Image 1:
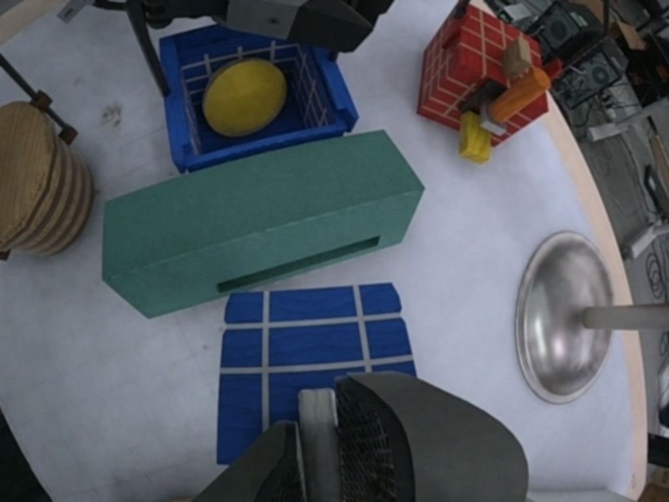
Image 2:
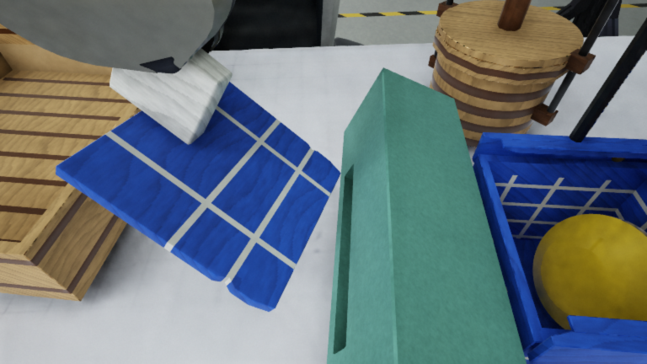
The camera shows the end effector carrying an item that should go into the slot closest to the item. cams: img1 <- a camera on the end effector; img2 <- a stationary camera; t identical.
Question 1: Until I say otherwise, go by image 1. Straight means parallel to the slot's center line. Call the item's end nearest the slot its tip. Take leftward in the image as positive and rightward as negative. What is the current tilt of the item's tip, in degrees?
-14°
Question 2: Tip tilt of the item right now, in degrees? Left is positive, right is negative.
-14°
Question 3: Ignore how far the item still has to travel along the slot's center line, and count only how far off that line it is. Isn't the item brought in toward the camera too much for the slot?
Yes
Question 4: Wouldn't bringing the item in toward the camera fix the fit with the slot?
No
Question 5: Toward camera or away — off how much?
1.9 mm toward the camera.
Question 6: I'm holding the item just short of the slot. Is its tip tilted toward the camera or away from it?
Away from the camera.
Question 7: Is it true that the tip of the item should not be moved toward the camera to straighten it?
No
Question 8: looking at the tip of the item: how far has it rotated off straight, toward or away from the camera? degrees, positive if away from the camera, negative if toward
+13°
